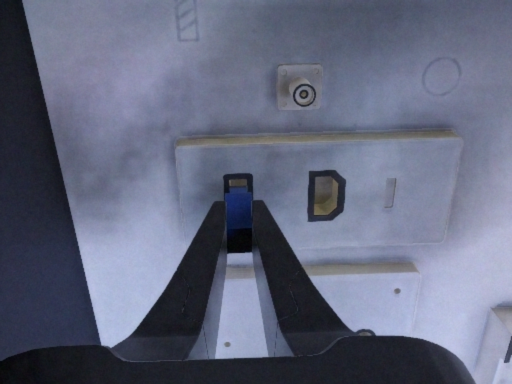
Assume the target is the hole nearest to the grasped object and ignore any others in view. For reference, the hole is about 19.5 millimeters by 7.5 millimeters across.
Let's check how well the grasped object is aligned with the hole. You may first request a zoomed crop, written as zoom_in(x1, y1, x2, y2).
zoom_in(170, 130, 300, 260)
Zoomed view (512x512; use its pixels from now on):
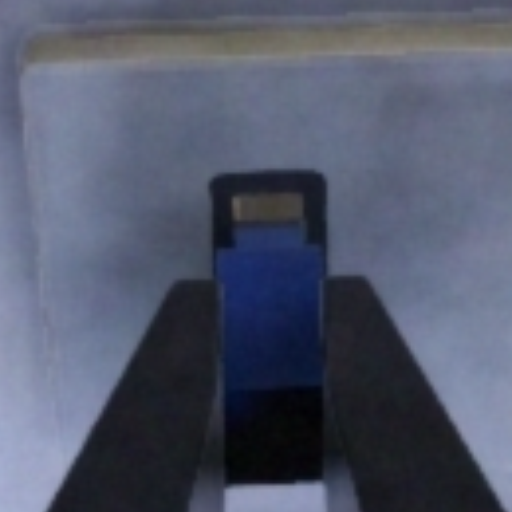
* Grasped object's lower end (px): x=273, y=303
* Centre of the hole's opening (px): x=271, y=277
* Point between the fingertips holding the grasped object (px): x=260, y=315
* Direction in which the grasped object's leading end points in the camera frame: [-0.05, -0.42, 0.91]
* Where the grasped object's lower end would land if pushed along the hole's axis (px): x=273, y=253
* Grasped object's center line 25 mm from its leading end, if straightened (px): x=272, y=432
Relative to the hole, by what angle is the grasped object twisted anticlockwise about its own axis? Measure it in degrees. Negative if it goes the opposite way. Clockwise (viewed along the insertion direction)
1
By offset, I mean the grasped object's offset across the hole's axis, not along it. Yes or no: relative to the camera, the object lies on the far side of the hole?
No
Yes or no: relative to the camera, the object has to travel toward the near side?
No
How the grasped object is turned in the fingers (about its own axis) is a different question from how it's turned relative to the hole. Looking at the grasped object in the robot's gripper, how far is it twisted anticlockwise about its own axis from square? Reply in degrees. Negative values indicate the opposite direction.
2
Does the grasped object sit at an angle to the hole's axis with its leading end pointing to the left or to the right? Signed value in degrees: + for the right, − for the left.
-1
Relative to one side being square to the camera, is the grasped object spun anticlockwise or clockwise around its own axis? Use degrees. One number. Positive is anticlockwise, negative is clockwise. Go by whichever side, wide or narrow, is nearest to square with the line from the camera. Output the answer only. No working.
2
